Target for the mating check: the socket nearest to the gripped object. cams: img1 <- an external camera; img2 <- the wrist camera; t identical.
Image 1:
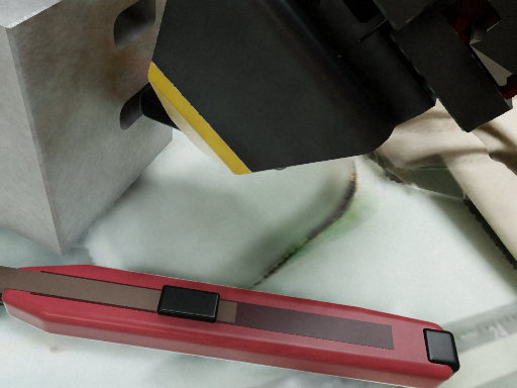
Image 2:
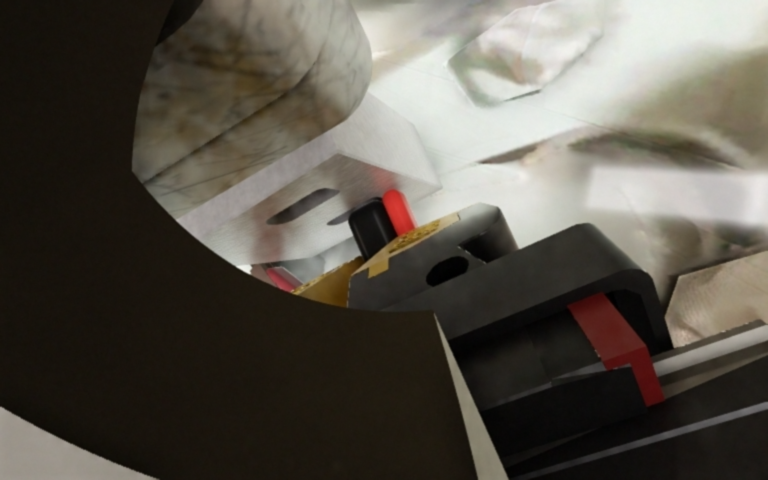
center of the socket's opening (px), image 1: (138, 105)
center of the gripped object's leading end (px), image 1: (151, 91)
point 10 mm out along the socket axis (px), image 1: (164, 116)
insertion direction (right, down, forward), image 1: [-0.90, -0.40, 0.17]
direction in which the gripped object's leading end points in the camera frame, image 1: [-0.91, -0.39, 0.17]
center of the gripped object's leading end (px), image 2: (373, 201)
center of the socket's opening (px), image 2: (355, 211)
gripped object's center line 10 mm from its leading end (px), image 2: (385, 229)
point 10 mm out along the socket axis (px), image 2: (366, 239)
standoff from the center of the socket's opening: 0.1 mm
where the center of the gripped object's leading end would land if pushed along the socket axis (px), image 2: (373, 201)
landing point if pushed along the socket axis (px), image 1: (151, 91)
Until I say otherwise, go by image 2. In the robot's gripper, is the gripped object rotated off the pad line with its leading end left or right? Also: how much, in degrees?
0 deg
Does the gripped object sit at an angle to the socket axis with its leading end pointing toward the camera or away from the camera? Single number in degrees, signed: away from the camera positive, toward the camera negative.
1
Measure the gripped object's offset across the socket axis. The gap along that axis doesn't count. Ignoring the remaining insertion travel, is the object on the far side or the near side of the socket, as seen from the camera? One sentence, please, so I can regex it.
It is on the near side.
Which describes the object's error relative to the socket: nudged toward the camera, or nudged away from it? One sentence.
It's nudged toward the camera.
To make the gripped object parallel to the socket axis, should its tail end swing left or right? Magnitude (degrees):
0 deg
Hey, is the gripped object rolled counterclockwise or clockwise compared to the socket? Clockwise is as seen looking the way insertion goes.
clockwise
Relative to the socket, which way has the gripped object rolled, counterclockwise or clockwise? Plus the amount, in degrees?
clockwise, 4 deg
